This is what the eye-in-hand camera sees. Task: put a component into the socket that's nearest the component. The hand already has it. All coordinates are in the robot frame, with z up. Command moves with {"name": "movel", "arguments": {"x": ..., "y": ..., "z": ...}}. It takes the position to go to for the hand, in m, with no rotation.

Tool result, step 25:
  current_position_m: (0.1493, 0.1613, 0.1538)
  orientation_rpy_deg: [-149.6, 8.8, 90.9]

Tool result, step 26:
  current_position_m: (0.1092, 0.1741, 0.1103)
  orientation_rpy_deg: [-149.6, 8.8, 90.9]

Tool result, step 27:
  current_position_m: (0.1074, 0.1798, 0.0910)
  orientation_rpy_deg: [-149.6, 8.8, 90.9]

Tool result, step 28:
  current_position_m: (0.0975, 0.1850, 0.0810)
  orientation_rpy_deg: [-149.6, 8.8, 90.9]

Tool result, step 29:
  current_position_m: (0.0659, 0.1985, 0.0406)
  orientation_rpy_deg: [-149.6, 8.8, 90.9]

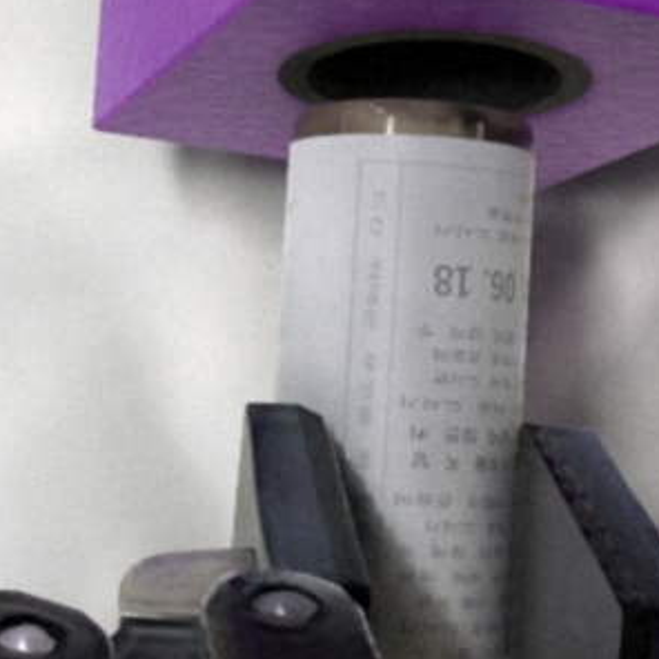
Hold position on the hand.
{"name": "movel", "arguments": {"x": 0.0659, "y": 0.1985, "z": 0.0406}}
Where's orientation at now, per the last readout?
[-149.6, 8.8, 90.9]
